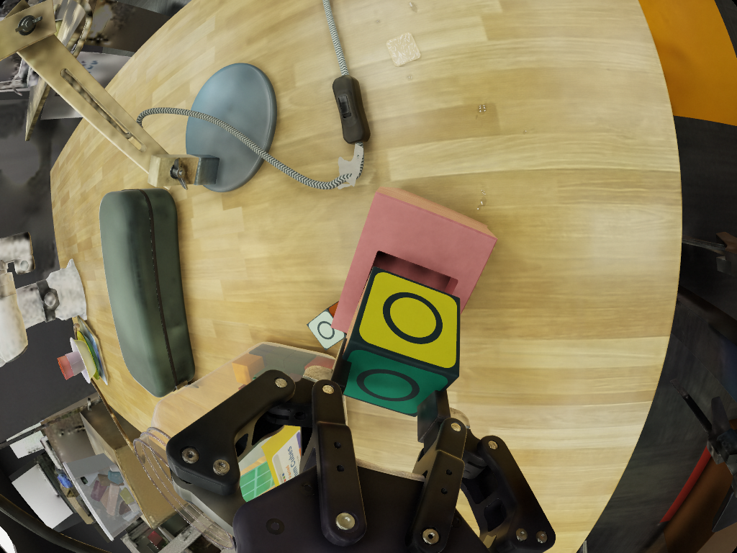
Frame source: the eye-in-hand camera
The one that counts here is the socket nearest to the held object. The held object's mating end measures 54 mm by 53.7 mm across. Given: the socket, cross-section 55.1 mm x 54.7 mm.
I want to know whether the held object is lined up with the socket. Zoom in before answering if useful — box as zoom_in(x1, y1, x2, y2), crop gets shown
zoom_in(280, 200, 490, 410)
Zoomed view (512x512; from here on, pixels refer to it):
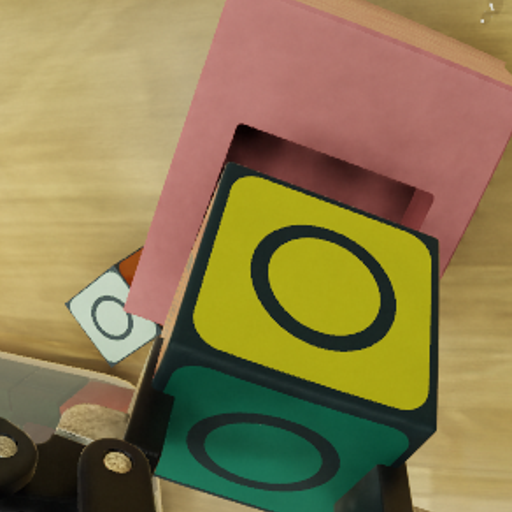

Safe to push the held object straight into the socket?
No. Tilt the held object's tail end 5° to the right and 17° toward the viewer, pivoting on its leading end. Shift the held object 1 mm to the right. Then guide it straight in.

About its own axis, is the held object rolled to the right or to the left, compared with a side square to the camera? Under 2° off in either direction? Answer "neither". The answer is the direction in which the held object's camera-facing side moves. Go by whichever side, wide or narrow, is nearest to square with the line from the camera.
Right

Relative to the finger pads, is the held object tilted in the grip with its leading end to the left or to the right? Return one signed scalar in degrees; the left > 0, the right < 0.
0

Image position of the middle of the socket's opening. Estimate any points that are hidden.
[301, 249]

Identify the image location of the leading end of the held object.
[297, 271]

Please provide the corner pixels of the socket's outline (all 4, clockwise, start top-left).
[237, 121], [436, 195], [355, 359], [174, 297]

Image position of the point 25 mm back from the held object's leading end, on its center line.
[283, 347]

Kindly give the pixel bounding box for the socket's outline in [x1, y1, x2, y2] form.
[174, 121, 436, 359]

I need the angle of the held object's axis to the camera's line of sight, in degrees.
46

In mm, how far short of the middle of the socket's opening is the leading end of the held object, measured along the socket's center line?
13 mm

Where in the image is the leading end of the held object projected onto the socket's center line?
[300, 271]

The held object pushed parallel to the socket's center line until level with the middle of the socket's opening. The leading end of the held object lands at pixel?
[299, 248]

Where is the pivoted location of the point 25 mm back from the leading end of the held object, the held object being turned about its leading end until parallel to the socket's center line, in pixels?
[294, 324]
